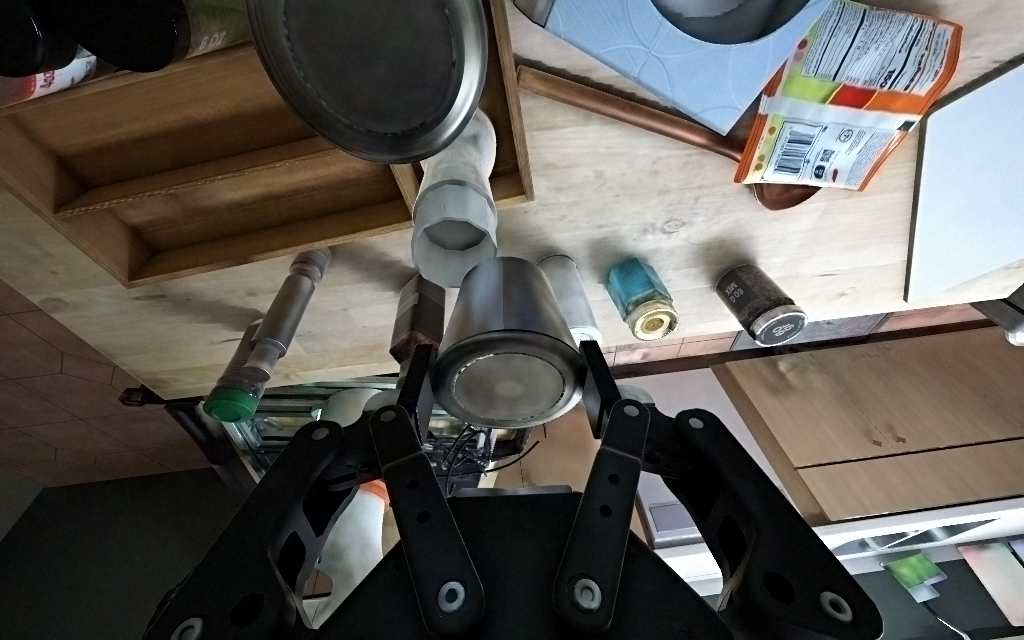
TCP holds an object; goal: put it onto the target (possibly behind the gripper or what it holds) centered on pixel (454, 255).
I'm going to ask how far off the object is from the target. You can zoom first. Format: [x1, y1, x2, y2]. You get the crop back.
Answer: [310, 130, 640, 460]
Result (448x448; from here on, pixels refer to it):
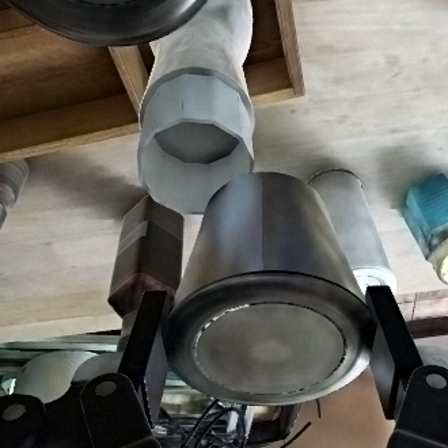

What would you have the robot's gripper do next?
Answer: Swing the object's rear end 4 degrees right, pivoting on its leading end. Shift the object 25.0 mm left and 20.0 mm towards the camera. Then guide it straight on.
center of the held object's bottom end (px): (265, 223)
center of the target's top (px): (196, 170)
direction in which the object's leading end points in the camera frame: [-0.03, -0.68, 0.73]
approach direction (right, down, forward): [-0.09, -0.70, 0.71]
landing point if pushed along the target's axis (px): (264, 209)
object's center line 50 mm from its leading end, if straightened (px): (278, 327)
